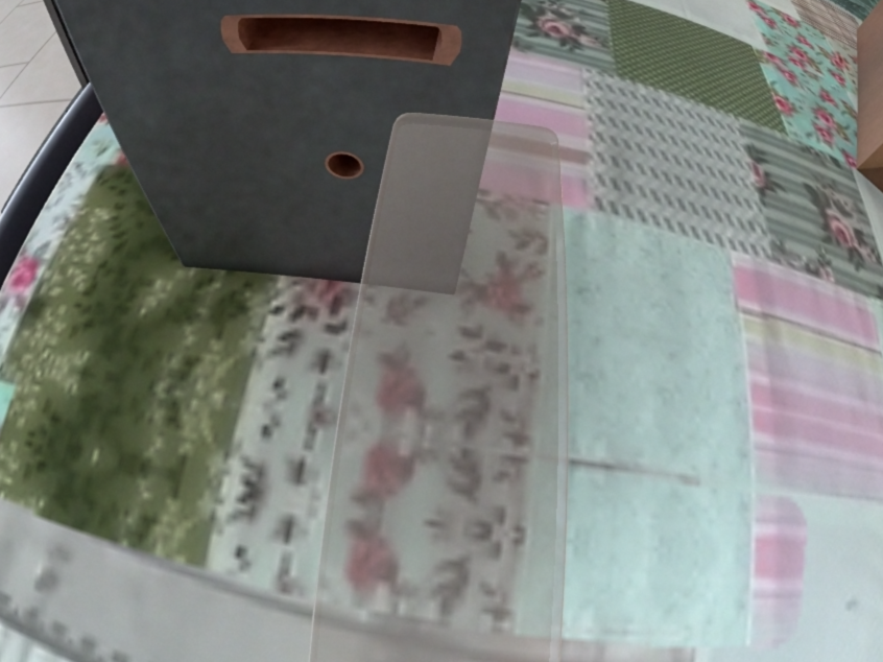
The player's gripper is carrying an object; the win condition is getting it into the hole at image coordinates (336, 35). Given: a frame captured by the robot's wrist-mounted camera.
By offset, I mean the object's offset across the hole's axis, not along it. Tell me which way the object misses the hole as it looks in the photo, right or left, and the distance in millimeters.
Right, 27.2 millimeters
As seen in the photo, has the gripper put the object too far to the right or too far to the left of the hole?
It has put it too far to the right.
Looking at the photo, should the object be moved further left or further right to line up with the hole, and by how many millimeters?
Further left, 27.2 mm
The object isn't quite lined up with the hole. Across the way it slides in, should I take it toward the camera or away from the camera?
toward
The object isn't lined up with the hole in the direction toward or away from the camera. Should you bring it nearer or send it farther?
Nearer
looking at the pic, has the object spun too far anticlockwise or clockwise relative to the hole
anticlockwise
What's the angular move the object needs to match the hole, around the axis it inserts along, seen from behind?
3 degrees clockwise
